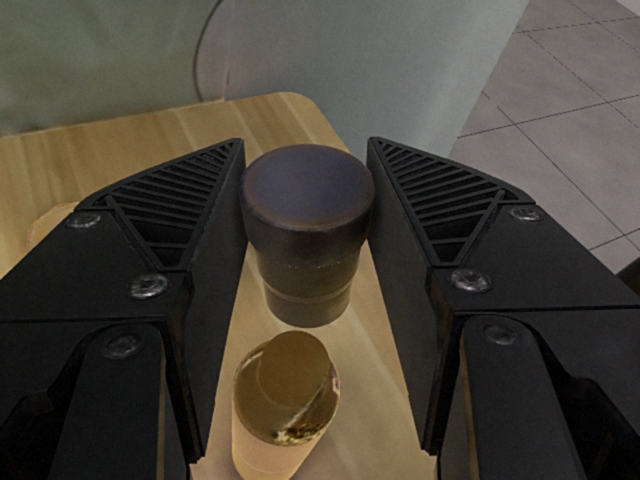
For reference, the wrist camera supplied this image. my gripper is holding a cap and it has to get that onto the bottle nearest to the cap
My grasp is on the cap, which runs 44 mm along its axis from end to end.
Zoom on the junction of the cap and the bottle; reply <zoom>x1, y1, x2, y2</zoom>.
<zoom>130, 120, 490, 480</zoom>
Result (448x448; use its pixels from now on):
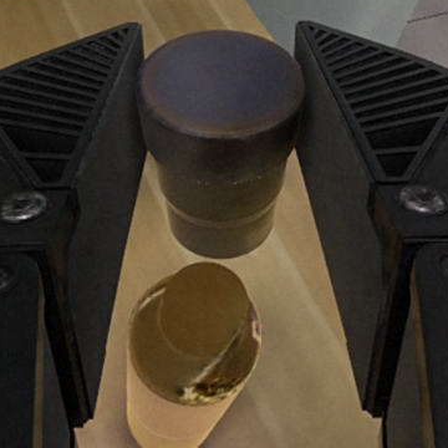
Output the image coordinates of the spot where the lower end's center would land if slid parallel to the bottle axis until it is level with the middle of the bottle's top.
(205, 268)
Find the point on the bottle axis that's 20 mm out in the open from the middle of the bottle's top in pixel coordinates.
(215, 274)
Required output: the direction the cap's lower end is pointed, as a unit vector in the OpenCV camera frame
[-0.01, 0.68, 0.73]
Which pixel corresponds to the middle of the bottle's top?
(206, 301)
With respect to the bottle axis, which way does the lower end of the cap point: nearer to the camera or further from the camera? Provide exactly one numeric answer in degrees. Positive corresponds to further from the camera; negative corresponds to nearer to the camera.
-5
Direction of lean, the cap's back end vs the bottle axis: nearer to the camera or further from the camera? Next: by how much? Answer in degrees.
further, 5°
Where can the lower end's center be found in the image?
(221, 214)
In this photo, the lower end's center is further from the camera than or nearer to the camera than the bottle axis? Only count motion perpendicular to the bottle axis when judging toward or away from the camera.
further
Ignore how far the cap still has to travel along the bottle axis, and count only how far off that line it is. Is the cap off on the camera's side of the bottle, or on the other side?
the other side
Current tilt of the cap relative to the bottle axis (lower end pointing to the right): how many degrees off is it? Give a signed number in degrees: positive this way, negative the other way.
10
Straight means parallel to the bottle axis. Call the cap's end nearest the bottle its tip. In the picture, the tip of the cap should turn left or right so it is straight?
left
